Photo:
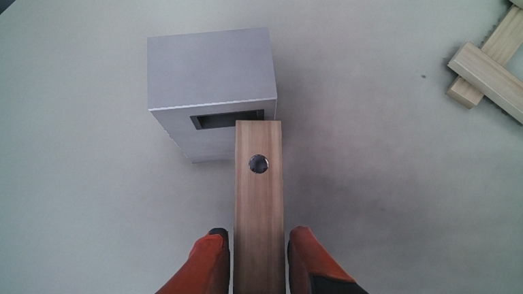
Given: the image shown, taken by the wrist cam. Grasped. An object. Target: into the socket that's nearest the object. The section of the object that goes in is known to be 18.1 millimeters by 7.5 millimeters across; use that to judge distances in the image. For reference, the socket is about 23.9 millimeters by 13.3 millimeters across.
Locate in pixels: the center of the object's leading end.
(258, 123)
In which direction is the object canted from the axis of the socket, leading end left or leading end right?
right
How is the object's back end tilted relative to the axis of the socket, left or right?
left
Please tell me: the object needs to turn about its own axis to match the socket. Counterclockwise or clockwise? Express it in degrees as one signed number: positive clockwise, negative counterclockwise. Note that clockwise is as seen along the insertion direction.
-3
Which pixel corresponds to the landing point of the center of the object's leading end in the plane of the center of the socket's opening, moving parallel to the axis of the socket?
(257, 116)
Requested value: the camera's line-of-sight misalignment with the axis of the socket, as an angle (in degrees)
69 deg
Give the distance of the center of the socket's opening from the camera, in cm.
13.9 cm
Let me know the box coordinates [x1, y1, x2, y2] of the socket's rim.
[196, 111, 258, 128]
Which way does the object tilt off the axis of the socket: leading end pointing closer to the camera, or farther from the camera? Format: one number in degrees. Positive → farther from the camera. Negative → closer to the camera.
+1
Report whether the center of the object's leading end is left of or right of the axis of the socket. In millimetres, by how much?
right, 11.8 mm
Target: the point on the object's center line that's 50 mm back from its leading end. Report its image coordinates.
(259, 252)
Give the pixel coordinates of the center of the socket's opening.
(228, 120)
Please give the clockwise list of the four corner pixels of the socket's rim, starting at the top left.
(196, 116), (257, 111), (258, 122), (202, 128)
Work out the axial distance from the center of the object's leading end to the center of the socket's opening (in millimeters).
2.9 mm
